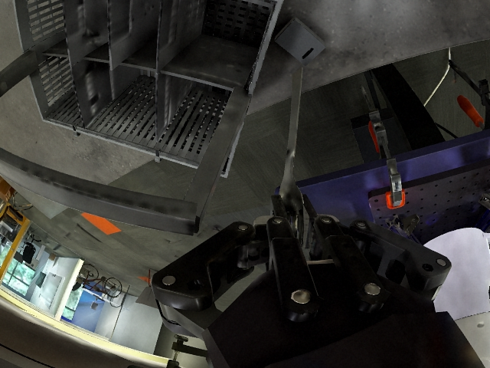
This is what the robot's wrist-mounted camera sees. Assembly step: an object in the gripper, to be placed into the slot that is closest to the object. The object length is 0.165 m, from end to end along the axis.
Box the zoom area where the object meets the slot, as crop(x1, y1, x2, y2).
crop(250, 20, 350, 120)
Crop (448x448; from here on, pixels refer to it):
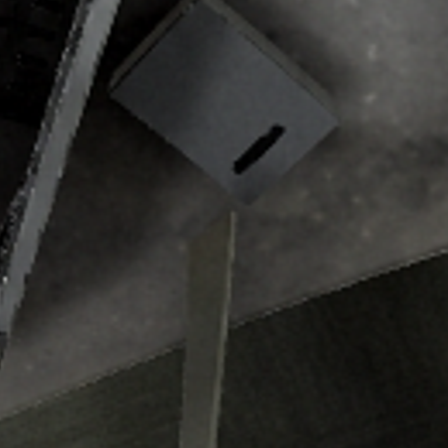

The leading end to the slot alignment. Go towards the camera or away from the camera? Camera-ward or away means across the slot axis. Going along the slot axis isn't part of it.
Towards

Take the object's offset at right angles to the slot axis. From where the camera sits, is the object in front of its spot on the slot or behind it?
behind

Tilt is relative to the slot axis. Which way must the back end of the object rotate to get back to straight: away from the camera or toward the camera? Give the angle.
Toward the camera, 18°

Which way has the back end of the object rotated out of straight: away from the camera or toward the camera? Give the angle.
Away from the camera, 18°

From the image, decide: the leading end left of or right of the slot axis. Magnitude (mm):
Left, 10.3 mm

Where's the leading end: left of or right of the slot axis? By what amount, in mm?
Left, 10.3 mm

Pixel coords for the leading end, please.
(211, 228)

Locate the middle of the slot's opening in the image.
(258, 149)

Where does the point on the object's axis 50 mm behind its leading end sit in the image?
(209, 405)

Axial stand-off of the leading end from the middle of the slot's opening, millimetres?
10.9 mm

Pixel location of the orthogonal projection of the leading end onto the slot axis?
(259, 165)

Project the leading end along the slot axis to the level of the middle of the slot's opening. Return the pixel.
(212, 210)
